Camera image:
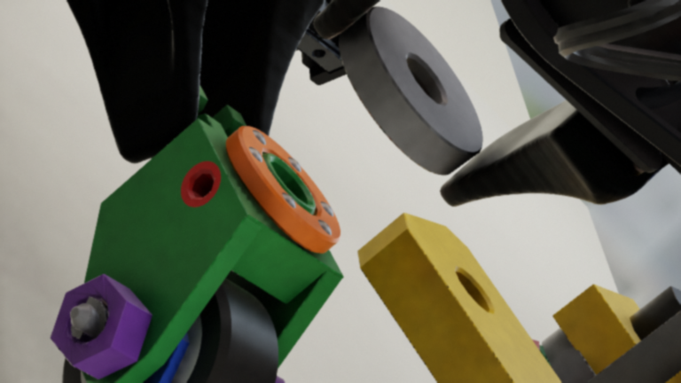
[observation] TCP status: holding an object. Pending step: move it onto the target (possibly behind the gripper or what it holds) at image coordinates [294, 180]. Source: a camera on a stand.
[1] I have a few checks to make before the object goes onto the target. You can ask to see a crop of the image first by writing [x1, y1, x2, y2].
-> [180, 0, 530, 350]
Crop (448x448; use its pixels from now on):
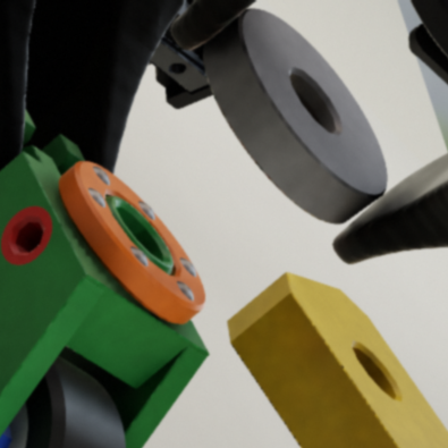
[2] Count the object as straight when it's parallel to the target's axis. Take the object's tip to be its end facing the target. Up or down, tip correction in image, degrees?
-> Down 4°
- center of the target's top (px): (146, 230)
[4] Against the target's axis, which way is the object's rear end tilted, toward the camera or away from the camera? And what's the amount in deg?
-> 8° toward
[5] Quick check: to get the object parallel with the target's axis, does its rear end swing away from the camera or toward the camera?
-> away
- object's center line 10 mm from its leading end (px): (314, 102)
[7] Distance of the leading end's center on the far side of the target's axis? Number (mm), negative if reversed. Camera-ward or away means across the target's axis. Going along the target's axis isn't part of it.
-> -1
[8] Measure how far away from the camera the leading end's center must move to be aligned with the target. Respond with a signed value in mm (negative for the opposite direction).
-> 1
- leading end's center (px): (276, 130)
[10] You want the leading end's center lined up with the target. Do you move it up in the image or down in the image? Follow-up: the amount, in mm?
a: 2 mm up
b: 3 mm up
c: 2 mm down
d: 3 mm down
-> a
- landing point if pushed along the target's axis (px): (150, 237)
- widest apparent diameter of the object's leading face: 230 px
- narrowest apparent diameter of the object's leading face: 73 px
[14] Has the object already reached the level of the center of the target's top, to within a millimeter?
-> no
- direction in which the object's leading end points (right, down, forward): [-0.75, 0.55, 0.35]
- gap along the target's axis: 35 mm
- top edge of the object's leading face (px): (207, 38)
